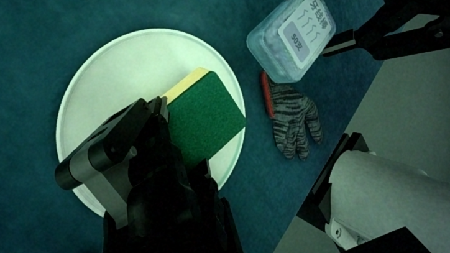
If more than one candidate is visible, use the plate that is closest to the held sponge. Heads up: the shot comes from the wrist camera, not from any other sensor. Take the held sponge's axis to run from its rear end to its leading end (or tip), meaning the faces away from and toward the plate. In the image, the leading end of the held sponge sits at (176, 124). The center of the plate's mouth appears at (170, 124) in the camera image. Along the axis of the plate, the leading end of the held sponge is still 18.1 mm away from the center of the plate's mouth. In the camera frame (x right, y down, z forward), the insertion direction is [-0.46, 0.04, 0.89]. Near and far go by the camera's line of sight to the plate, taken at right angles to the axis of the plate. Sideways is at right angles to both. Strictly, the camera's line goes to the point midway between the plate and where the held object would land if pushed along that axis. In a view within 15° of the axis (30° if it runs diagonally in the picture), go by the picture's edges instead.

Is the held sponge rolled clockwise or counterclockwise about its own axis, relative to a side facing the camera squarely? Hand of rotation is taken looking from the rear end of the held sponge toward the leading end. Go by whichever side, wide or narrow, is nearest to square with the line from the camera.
Clockwise
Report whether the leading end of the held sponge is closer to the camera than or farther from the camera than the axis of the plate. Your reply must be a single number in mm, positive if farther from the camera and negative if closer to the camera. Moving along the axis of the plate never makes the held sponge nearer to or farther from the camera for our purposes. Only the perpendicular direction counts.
-1.7
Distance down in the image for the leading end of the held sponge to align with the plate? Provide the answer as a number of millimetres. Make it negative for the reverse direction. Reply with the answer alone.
1.9
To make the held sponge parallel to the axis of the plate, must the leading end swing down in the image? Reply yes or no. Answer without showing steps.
Yes
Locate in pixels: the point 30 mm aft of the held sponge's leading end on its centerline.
(186, 136)
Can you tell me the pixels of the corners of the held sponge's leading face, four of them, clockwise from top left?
(107, 138), (200, 64), (231, 113), (152, 183)
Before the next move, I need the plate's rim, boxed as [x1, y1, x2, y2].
[61, 31, 243, 222]
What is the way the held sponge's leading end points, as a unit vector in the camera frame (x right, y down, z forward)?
[-0.38, -0.17, 0.91]
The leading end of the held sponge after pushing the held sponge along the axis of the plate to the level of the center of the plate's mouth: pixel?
(169, 122)
